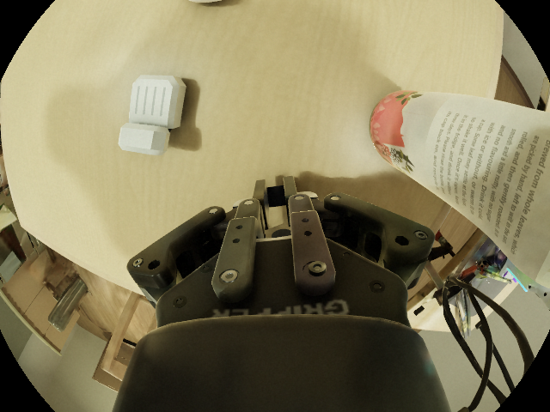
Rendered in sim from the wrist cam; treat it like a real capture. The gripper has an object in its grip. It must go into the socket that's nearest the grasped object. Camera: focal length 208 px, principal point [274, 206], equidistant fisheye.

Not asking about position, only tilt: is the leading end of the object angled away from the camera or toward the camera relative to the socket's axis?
toward
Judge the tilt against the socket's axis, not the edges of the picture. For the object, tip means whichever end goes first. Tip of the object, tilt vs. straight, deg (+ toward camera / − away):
25°
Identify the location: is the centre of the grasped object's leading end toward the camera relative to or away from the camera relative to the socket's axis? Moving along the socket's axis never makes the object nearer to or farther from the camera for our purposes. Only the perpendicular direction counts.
away
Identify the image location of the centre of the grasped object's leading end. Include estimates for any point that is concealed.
[278, 205]
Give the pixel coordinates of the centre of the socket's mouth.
[282, 235]
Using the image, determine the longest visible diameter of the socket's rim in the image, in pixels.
22
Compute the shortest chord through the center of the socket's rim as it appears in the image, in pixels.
13
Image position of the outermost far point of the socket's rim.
[281, 229]
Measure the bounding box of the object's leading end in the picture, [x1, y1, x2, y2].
[268, 204, 288, 207]
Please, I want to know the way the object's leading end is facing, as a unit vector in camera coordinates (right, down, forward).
[0.14, 0.99, 0.05]
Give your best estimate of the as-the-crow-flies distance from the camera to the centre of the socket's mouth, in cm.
16.1 cm
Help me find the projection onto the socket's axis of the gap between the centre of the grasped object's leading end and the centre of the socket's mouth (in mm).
22.0
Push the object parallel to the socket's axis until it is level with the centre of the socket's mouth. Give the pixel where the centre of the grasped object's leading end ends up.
[281, 229]
